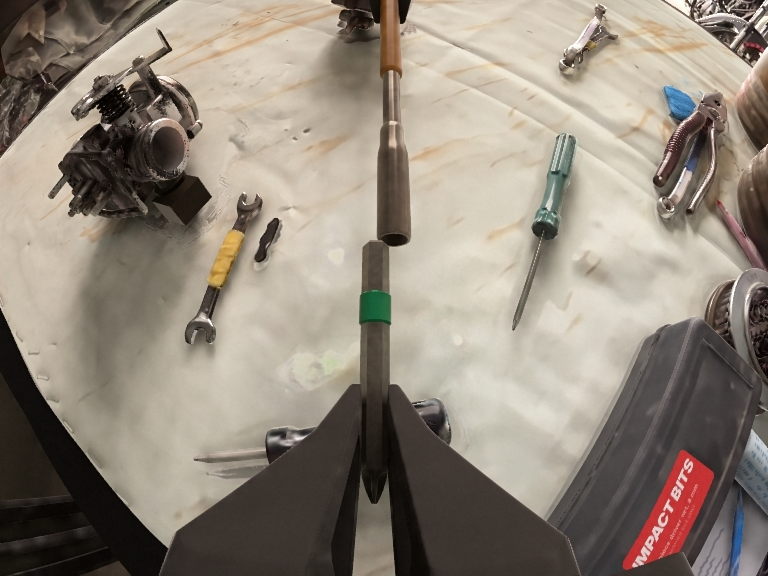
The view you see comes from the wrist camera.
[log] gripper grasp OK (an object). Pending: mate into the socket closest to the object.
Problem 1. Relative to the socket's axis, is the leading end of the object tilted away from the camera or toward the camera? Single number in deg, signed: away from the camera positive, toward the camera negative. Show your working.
If it were straight, the object would be seen about 64° from end-on
It's seen about 62° from end-on
Its rear end leans 64 - 62 = 2° toward the camera, so its leading end points away from the camera
Answer: 2

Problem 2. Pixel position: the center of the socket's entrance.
(394, 239)

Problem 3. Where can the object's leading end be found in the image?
(375, 245)

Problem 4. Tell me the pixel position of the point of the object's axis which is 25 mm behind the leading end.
(375, 314)

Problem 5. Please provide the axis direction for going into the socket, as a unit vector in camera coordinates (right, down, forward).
[0.00, -0.94, 0.33]

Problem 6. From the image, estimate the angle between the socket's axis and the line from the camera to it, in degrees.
64

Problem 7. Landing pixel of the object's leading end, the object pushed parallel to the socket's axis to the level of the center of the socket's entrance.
(375, 237)

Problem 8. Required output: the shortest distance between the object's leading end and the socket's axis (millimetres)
6.7
